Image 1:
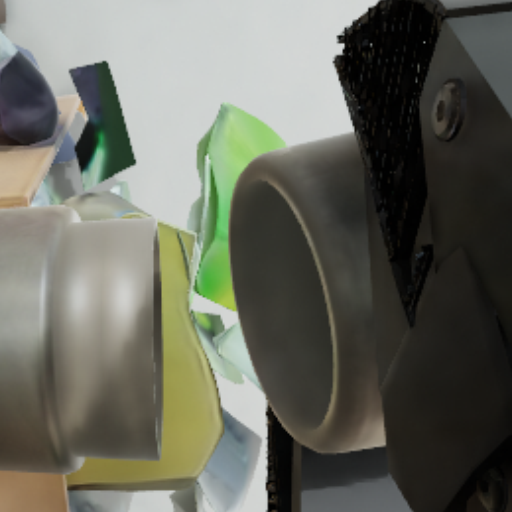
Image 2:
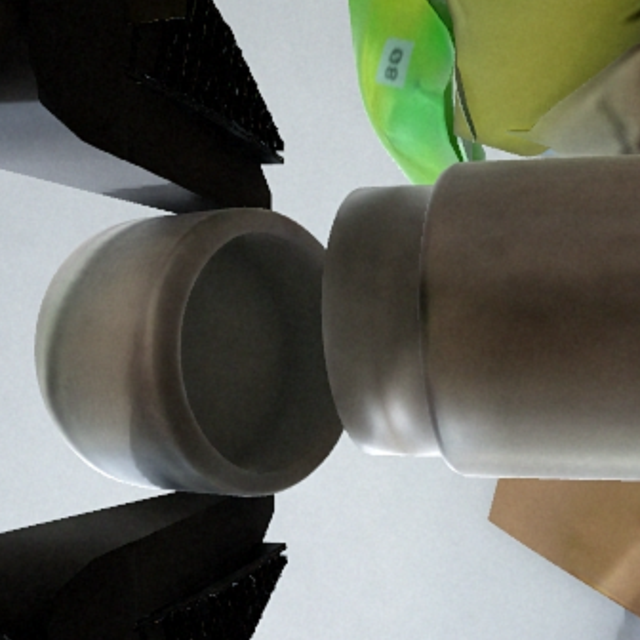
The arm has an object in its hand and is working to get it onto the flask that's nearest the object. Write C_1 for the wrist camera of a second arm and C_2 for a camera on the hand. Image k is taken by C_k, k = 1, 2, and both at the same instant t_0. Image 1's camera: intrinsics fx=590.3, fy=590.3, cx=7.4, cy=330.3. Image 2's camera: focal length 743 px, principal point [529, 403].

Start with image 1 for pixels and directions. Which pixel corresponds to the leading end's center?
[273, 305]

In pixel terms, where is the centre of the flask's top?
[158, 340]

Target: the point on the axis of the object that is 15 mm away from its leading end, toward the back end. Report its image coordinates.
[349, 290]

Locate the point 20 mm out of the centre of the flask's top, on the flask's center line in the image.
[256, 339]

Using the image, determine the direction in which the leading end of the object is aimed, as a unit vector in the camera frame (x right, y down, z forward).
[-0.97, 0.20, 0.12]

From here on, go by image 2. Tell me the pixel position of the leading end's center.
[279, 353]

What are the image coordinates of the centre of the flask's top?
[374, 323]

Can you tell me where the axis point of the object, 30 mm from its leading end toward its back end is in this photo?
[176, 353]

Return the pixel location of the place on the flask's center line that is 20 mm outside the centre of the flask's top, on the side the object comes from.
[283, 324]

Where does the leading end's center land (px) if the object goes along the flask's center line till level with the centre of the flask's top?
[382, 352]

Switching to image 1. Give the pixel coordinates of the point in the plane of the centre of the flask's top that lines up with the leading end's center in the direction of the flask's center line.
[157, 308]

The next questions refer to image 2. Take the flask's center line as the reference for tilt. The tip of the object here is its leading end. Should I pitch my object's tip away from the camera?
Yes.

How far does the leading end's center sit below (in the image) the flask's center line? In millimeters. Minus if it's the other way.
6.1

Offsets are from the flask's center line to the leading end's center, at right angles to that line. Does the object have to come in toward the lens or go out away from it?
in

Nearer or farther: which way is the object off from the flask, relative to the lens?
Farther

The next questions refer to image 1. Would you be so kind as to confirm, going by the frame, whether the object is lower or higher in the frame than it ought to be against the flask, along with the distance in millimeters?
Higher, 7.1 mm
